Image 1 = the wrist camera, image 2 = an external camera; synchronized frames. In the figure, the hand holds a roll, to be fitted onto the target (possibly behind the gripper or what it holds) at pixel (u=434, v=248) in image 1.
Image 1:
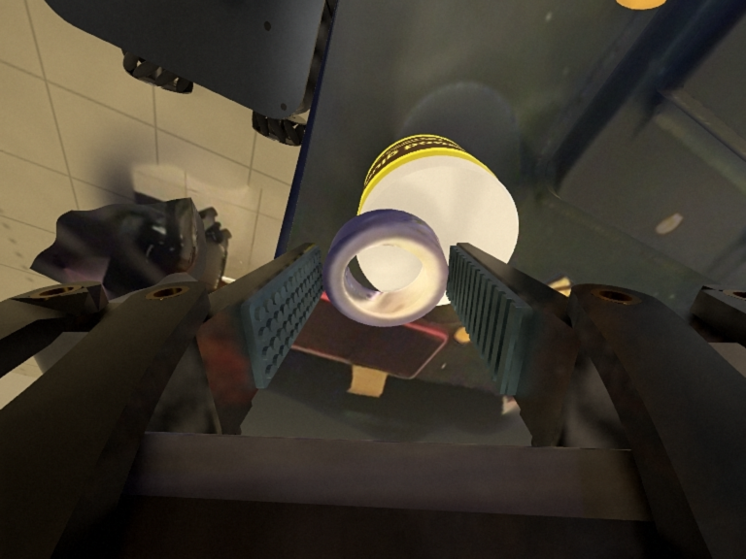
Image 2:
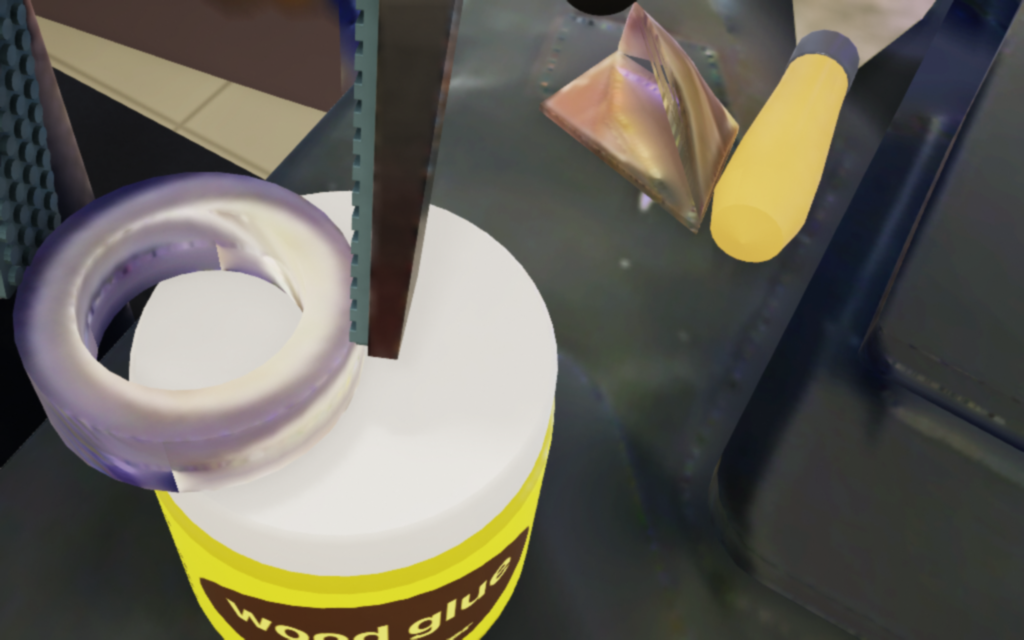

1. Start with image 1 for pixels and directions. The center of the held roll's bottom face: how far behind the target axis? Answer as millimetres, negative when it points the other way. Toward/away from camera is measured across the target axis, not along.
2.6

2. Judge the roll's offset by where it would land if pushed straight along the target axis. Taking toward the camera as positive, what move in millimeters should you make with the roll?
2.6 mm

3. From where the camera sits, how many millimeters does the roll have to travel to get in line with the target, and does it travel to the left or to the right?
24.1 mm, to the right
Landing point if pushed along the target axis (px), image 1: (385, 260)
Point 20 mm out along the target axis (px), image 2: (343, 277)
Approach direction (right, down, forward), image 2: [-0.08, 0.57, 0.82]
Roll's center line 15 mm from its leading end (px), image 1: (385, 280)
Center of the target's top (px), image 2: (347, 345)

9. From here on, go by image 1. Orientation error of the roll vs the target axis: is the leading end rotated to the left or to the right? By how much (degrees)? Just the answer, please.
Left, 1 degree
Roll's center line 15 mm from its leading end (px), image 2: (194, 302)
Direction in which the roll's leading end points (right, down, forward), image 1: [0.03, -0.58, 0.82]
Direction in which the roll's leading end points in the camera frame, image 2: [-0.09, 0.58, 0.81]
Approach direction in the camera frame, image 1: [0.04, -0.59, 0.81]
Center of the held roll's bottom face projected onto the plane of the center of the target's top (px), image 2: (207, 359)
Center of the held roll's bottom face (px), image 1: (385, 262)
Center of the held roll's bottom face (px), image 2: (205, 353)
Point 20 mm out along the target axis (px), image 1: (441, 272)

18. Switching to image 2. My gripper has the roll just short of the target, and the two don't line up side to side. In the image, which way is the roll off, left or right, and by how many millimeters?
Left, 24.2 mm

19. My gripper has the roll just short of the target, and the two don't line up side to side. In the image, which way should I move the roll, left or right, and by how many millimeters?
Right, 24.2 mm

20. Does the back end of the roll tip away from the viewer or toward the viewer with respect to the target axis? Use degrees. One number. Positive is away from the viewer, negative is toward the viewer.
0
